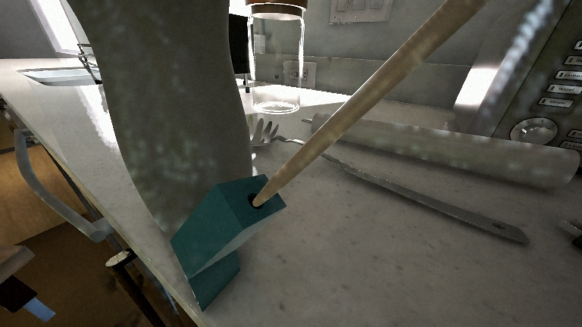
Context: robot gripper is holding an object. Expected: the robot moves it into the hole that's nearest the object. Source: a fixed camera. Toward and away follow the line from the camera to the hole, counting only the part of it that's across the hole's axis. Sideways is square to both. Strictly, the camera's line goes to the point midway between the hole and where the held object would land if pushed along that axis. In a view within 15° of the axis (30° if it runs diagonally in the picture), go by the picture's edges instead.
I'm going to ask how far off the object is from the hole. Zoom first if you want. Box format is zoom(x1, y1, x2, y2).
zoom(190, 140, 300, 250)
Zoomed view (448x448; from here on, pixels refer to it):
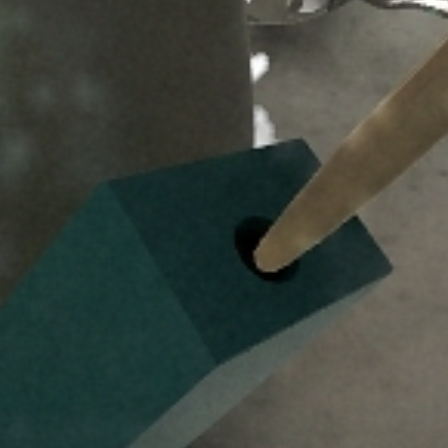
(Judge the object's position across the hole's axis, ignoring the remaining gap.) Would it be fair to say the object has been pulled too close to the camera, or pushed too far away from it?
pulled
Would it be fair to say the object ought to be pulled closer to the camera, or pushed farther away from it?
pushed
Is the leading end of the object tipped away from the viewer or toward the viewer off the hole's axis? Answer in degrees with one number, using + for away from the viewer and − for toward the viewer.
-1
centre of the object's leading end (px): (262, 263)
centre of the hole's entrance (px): (267, 248)
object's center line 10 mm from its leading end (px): (331, 197)
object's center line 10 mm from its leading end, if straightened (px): (331, 197)
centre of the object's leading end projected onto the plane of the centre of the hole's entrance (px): (218, 305)
